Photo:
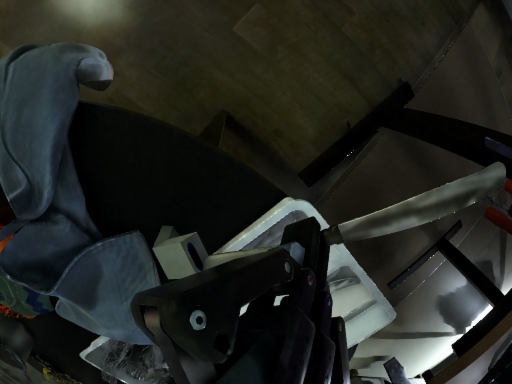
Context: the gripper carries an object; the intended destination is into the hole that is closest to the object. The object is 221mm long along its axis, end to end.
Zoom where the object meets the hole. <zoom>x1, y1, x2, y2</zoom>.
<zoom>150, 210, 250, 310</zoom>
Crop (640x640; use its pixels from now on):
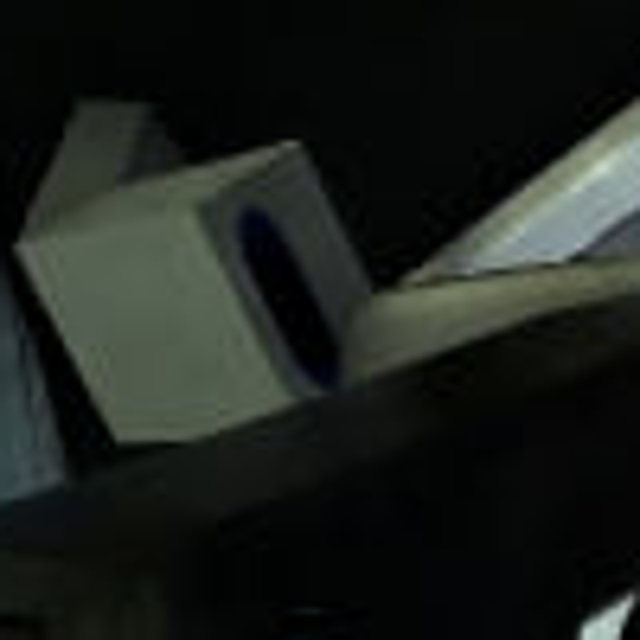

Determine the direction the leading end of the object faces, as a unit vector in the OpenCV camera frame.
[-0.77, 0.34, 0.54]

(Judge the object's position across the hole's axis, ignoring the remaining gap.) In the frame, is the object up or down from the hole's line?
It's down from the line in the frame.

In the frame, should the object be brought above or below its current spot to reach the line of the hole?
Above

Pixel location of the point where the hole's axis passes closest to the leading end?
(314, 296)

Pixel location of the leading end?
(359, 374)

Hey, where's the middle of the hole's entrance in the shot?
(290, 300)

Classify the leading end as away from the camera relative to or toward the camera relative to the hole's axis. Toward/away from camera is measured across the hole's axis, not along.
Away

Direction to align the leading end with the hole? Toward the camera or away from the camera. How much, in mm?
Toward, 5.6 mm

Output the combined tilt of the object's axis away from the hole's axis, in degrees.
5°
